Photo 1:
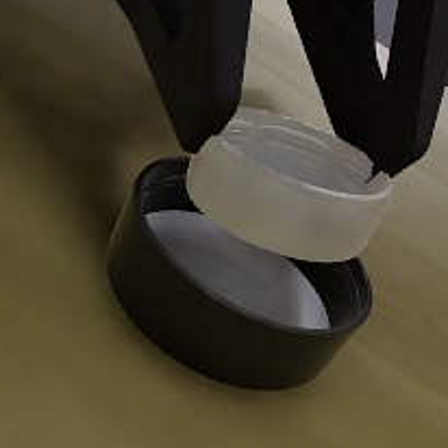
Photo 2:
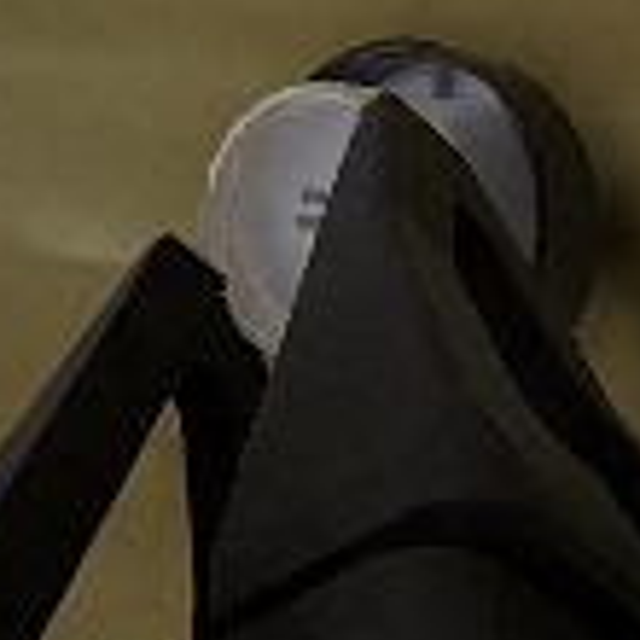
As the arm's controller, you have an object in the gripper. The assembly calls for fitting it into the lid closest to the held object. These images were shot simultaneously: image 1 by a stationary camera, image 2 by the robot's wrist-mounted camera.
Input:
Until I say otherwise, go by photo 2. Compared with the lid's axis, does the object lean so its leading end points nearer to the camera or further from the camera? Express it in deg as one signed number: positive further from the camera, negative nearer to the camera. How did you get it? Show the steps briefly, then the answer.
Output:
If it were straight, the object would be seen about 37° from end-on
It's seen about 27° from end-on
Its rear end leans 37 - 27 = 10° nearer to the camera, so its leading end points further from the camera
Answer: 10
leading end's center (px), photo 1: (276, 211)
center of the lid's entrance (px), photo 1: (261, 235)
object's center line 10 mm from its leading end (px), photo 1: (298, 154)
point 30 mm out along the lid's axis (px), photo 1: (363, 70)
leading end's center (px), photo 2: (361, 221)
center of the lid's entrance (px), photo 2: (386, 220)
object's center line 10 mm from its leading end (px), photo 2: (319, 222)
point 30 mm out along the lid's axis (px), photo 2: (216, 207)
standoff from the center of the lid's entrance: 4.9 mm
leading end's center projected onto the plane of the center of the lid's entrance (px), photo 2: (386, 222)
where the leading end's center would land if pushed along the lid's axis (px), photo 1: (261, 234)
